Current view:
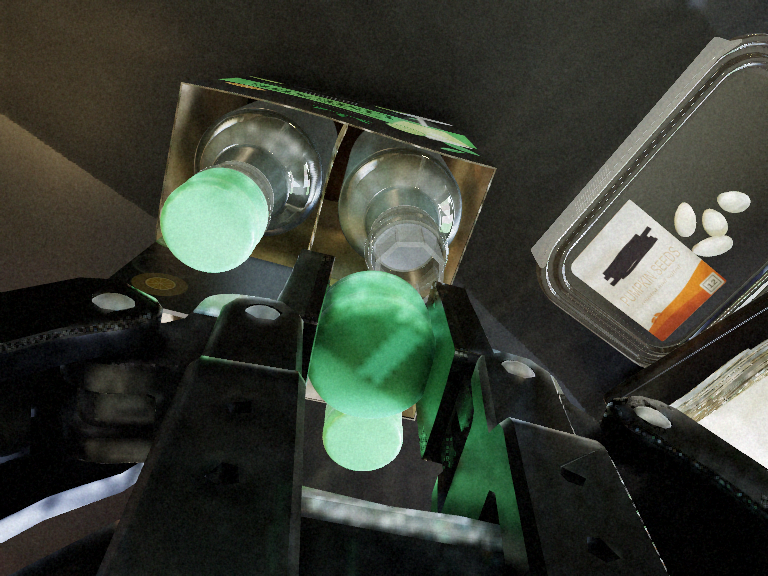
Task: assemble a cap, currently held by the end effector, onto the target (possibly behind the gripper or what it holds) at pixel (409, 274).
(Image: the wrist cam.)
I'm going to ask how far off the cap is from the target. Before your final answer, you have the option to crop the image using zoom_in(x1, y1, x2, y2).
zoom_in(250, 200, 530, 480)
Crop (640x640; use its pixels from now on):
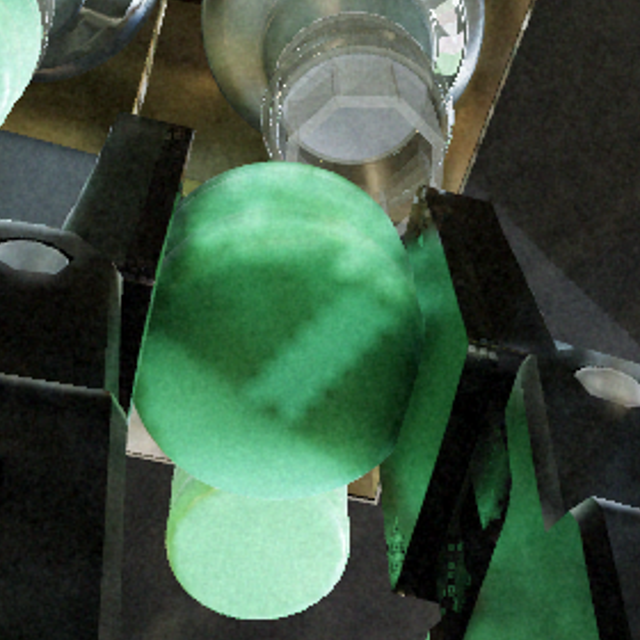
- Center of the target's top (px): (364, 171)
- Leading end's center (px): (278, 285)
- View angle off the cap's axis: 23°
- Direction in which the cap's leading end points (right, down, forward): [-0.02, -0.33, 0.94]
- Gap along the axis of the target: 34 mm
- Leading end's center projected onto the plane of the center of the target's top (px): (280, 155)
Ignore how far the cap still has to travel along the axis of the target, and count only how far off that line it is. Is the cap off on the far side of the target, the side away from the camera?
No
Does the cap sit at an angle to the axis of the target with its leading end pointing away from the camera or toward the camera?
Away
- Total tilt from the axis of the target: 4°
